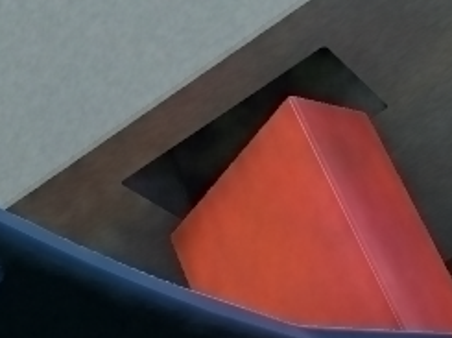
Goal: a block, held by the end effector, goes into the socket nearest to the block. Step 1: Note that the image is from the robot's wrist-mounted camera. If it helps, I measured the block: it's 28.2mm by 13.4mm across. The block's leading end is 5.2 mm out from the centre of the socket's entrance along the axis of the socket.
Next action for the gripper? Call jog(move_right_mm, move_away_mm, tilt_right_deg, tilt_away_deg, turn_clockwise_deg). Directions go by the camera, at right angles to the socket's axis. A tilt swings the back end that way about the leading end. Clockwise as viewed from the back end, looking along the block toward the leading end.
jog(0.3, 0.3, -4, -1, 20)
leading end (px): (265, 174)
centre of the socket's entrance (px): (256, 144)
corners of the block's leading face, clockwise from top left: (289, 92), (366, 110), (244, 244), (167, 236)
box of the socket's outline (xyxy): [119, 44, 389, 229]
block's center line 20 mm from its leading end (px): (322, 300)
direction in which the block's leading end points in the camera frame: [-0.38, -0.83, 0.42]
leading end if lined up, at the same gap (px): (267, 175)
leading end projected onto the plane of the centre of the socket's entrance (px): (253, 143)
